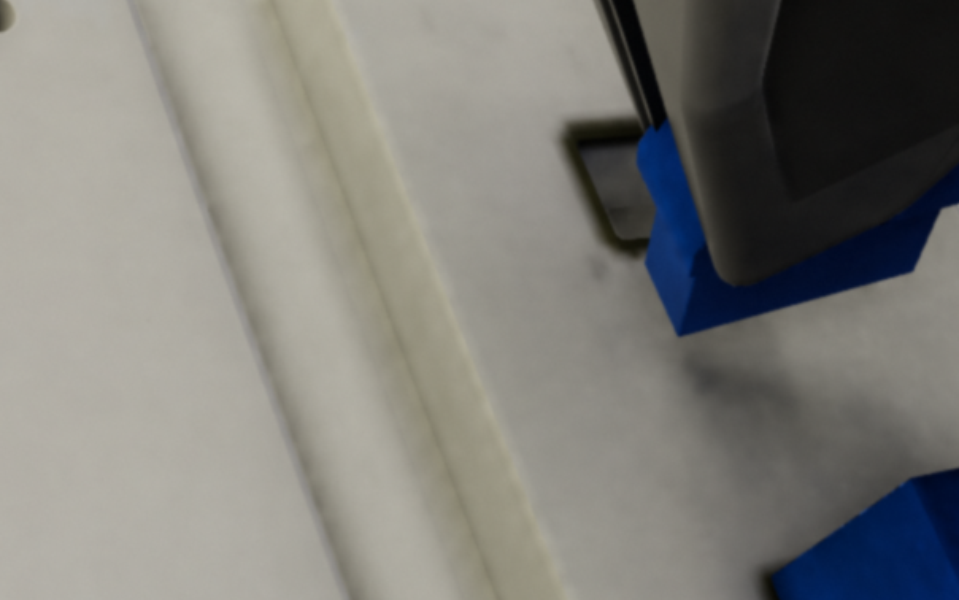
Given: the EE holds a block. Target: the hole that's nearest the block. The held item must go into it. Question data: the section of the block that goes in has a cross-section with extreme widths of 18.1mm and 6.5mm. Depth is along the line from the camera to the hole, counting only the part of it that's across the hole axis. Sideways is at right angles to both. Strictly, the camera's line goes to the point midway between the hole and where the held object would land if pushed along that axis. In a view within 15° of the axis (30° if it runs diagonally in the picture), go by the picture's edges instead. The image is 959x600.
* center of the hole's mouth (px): x=704, y=178
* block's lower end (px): x=779, y=267
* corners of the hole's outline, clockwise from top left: x=574, y=139, x=783, y=123, x=828, y=215, x=619, y=239
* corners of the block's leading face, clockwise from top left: x=641, y=263, x=876, y=199, x=917, y=271, x=678, y=338
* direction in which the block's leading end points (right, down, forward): [-0.04, 0.53, 0.85]
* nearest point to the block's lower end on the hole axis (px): x=761, y=118
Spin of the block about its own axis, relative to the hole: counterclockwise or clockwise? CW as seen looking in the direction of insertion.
clockwise
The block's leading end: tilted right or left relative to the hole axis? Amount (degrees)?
right, 17 deg
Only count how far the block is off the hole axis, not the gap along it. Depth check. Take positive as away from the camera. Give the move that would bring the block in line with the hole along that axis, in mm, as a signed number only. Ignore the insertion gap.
+9.9
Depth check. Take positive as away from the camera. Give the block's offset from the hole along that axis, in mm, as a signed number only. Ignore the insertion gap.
-9.9
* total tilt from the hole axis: 22 deg
